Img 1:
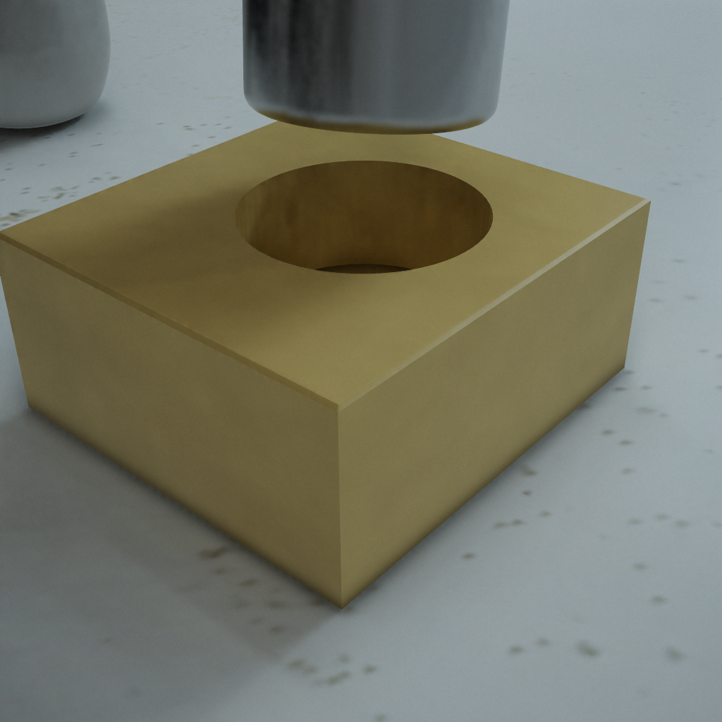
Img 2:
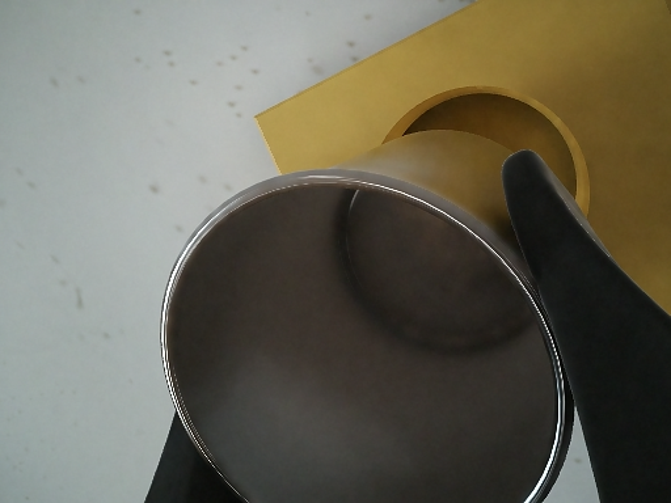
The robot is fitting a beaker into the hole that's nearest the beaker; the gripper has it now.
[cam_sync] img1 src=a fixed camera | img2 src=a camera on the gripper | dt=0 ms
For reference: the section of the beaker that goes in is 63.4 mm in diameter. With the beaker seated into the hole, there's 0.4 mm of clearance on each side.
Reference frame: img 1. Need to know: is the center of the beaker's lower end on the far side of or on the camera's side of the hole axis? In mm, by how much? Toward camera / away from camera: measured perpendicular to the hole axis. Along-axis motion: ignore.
far side, 13.0 mm

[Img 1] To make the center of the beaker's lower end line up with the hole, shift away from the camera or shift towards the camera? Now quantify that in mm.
towards, 13.0 mm

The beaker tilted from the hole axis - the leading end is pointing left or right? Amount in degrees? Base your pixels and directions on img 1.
left, 3 degrees

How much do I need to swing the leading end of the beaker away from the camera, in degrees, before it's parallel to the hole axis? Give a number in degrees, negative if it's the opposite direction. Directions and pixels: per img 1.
+10

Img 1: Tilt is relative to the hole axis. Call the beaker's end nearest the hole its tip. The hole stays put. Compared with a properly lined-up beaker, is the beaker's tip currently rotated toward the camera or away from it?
The tip is rotated 10° toward the camera.
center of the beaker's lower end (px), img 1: [370, 111]
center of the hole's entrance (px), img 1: [363, 211]
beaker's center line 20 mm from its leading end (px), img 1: [374, 27]
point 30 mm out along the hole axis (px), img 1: [363, 94]
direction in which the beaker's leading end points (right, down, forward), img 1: [-0.05, 0.92, 0.40]
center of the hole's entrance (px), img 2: [474, 197]
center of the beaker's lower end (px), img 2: [443, 244]
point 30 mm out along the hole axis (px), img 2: [470, 207]
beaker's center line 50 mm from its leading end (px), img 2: [393, 314]
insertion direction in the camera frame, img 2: [0.24, -0.17, 0.96]
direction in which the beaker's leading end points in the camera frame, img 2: [0.35, -0.29, 0.89]
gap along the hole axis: 21.1 mm
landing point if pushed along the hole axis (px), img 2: [449, 233]
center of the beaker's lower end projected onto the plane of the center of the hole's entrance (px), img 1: [370, 189]

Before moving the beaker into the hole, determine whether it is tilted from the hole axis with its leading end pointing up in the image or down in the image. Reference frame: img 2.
up

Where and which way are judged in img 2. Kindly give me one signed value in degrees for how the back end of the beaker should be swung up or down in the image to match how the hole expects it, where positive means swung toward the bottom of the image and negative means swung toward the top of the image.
-8°
